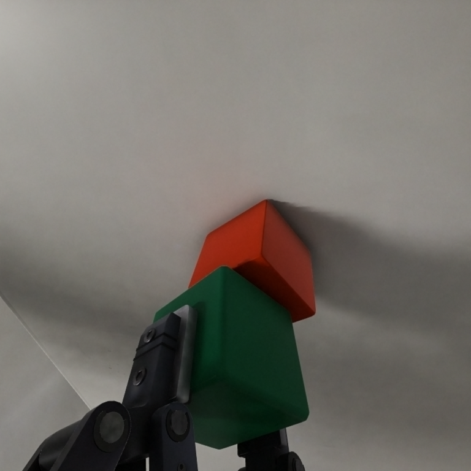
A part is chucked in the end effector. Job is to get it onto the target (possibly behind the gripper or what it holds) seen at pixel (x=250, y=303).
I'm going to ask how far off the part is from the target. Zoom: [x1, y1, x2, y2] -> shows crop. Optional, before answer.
[90, 130, 360, 400]
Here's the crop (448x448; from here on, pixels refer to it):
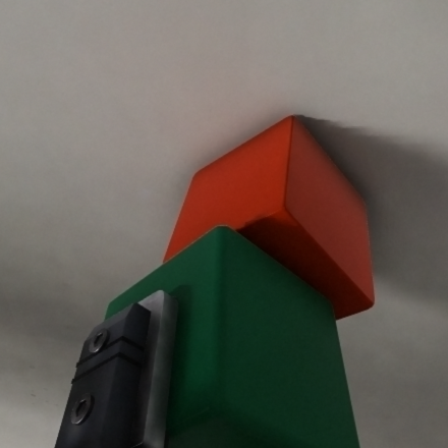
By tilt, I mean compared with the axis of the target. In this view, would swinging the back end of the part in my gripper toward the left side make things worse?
No
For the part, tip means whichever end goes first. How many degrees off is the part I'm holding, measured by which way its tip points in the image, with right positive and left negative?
-8.4°
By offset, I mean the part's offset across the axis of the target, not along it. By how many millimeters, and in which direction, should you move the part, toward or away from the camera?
3 mm toward the camera
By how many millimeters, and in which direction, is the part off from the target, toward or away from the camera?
3 mm away from the camera
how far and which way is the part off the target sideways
14 mm left
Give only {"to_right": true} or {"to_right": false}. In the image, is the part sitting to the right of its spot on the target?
{"to_right": false}
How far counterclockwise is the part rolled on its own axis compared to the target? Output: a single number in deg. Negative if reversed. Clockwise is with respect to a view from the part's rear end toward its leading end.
4.2
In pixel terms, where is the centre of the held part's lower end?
(220, 300)
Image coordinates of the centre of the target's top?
(266, 288)
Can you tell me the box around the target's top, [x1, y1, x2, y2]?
[158, 206, 377, 349]
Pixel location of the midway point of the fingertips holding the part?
(215, 344)
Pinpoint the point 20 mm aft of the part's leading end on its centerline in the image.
(219, 360)
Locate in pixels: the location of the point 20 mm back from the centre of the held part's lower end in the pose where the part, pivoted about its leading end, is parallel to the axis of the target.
(208, 359)
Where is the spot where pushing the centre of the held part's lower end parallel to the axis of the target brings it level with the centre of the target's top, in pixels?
(223, 287)
